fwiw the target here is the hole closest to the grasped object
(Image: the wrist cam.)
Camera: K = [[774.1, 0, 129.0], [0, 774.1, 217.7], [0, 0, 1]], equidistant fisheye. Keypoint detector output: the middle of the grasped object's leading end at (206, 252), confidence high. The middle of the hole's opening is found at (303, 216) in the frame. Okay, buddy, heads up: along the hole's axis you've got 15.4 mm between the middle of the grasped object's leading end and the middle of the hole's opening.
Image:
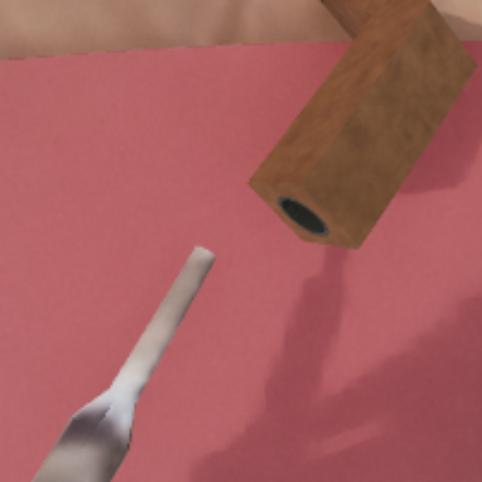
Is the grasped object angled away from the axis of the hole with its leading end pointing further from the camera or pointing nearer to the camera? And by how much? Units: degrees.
nearer, 1°

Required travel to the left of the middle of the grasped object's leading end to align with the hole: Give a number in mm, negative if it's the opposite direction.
-9.7

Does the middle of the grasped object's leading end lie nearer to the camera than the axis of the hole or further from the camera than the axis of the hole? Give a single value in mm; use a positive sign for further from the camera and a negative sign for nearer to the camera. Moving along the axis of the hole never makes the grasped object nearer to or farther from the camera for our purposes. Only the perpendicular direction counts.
0.0

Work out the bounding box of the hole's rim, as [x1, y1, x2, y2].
[281, 199, 324, 233]

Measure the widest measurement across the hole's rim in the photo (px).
52 px

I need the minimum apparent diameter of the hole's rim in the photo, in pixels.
17 px

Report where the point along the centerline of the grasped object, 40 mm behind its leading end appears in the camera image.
(85, 457)

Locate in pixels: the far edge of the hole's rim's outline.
(297, 222)

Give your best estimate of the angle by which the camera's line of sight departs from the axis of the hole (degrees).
71°

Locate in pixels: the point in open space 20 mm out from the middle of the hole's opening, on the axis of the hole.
(235, 307)

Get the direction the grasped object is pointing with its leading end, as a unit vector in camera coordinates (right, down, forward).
[0.50, -0.84, 0.19]

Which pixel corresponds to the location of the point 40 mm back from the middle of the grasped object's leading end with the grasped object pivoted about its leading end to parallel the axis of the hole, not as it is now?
(58, 439)

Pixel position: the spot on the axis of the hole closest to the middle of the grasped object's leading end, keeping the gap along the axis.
(251, 286)

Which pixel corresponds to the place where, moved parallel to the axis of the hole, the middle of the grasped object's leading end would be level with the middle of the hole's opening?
(258, 183)

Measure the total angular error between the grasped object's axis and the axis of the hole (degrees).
8°
